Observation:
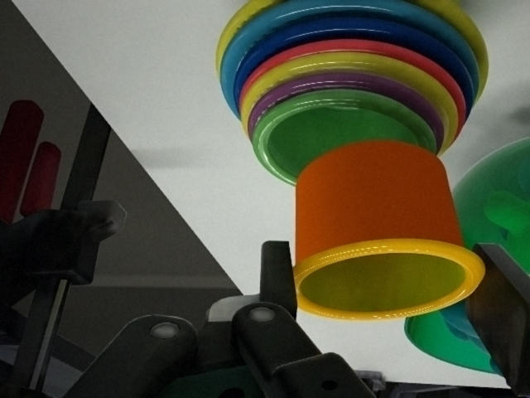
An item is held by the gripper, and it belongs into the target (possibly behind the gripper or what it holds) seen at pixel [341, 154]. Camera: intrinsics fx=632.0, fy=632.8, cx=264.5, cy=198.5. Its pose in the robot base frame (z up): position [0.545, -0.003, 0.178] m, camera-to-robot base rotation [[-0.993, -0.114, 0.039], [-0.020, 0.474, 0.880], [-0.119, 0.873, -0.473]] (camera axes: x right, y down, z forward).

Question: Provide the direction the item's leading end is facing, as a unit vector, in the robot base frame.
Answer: [0.14, 0.03, -0.99]
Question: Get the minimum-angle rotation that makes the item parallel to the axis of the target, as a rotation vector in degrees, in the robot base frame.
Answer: [-1, 8, 0]
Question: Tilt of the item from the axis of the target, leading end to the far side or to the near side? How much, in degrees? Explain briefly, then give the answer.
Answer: If it were straight, the item would be seen about 59° from end-on
It's seen about 59° from end-on
Its tail end leans 59 - 59 = 0°
Answer: 0°
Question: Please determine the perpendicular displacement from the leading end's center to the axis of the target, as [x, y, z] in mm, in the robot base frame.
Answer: [7.5, 7.0, 0.0]
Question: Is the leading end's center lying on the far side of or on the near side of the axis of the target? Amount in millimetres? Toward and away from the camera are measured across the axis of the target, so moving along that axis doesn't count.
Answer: near side, 6.1 mm
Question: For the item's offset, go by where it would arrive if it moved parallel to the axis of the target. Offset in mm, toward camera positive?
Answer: 6.1 mm
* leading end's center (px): (368, 176)
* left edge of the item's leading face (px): (298, 181)
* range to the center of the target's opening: 19.3 cm
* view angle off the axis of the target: 57°
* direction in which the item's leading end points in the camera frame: [-0.02, -0.87, 0.50]
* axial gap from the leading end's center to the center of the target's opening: 11.0 mm
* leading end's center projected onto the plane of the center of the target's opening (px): (370, 144)
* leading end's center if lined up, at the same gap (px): (339, 186)
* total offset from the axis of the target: 10.2 mm
